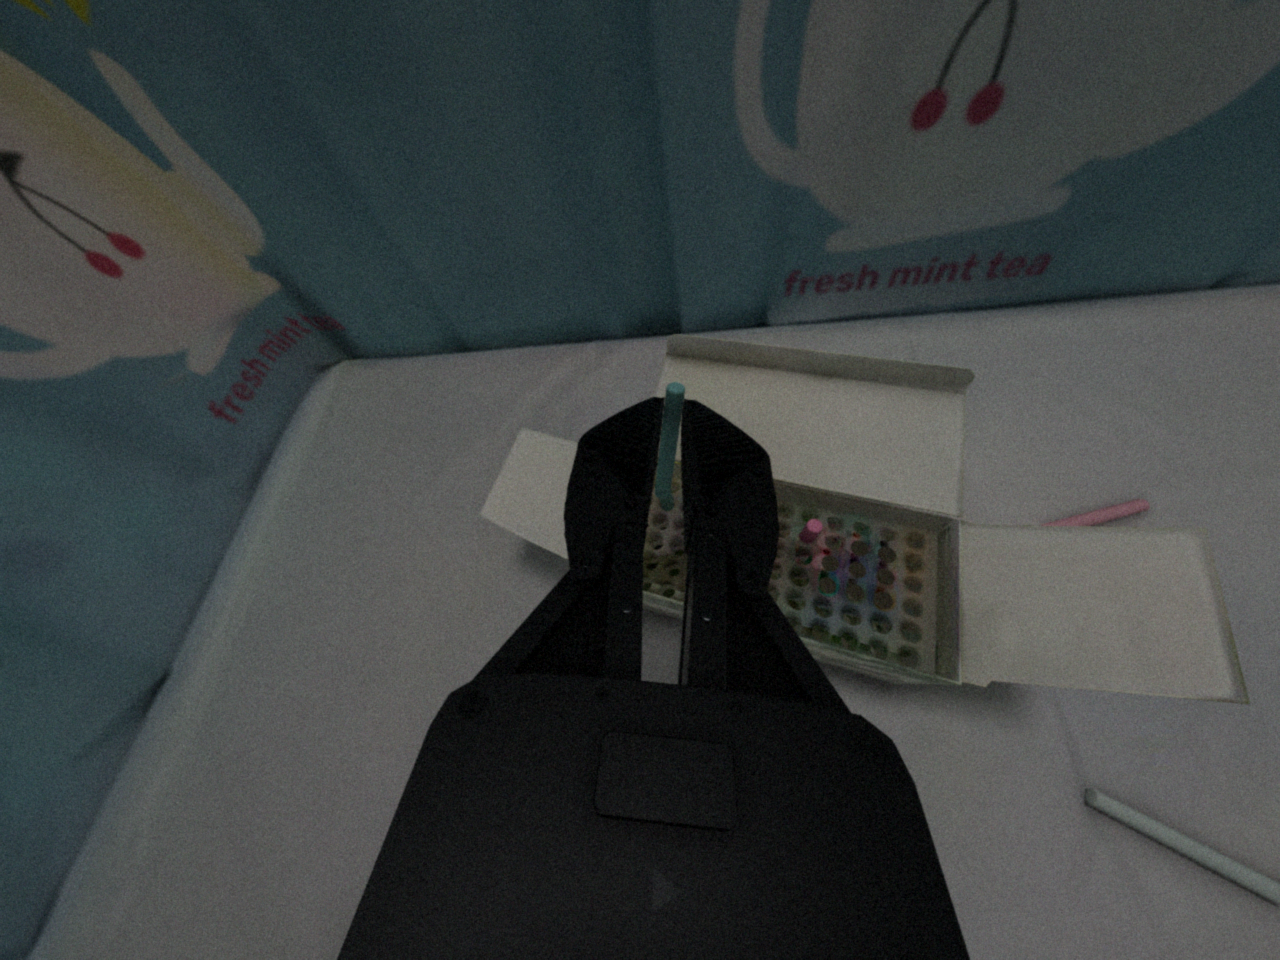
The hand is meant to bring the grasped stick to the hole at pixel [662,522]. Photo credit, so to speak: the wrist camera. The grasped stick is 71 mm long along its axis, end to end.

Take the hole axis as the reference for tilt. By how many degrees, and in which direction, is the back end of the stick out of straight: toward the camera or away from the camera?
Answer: 13°, away from the camera
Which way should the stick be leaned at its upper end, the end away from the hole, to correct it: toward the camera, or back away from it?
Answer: Toward the camera
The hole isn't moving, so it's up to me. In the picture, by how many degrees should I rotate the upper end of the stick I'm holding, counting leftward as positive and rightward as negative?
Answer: 14°
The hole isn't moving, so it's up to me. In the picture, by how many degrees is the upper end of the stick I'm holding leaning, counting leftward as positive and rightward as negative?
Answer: -14°
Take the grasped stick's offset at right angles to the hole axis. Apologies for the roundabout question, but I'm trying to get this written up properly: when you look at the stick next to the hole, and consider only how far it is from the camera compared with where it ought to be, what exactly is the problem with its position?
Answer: It's too far from the camera
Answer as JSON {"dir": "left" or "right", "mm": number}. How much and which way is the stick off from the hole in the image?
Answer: {"dir": "right", "mm": 5}
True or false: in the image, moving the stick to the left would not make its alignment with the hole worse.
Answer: True
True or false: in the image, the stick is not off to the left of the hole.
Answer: True
